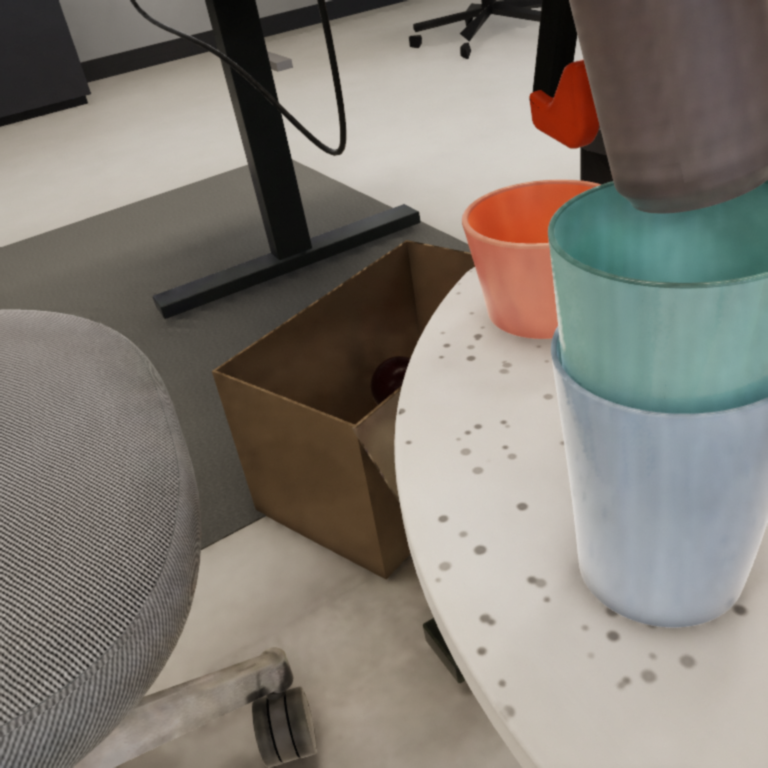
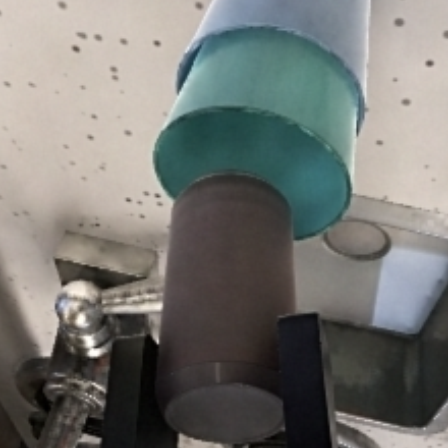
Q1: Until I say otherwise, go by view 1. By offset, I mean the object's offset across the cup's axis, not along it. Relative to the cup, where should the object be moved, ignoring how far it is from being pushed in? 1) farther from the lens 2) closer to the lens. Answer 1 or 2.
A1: 1
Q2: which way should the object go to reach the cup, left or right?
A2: left
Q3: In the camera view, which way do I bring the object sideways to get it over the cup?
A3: To the left
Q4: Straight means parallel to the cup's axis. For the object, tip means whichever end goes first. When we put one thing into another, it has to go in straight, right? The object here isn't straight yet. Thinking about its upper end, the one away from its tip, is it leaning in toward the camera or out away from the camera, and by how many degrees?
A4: Out away from the camera, 2 degrees.
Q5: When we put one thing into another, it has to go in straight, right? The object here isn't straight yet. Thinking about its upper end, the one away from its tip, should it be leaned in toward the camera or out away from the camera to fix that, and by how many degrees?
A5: In toward the camera, 2 degrees.
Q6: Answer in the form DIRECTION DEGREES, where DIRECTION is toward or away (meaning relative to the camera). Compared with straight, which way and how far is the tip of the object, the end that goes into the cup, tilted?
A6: toward 2
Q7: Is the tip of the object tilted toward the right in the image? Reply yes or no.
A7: yes
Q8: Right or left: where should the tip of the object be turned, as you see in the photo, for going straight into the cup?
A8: left
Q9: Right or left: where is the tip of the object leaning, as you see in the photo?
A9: right
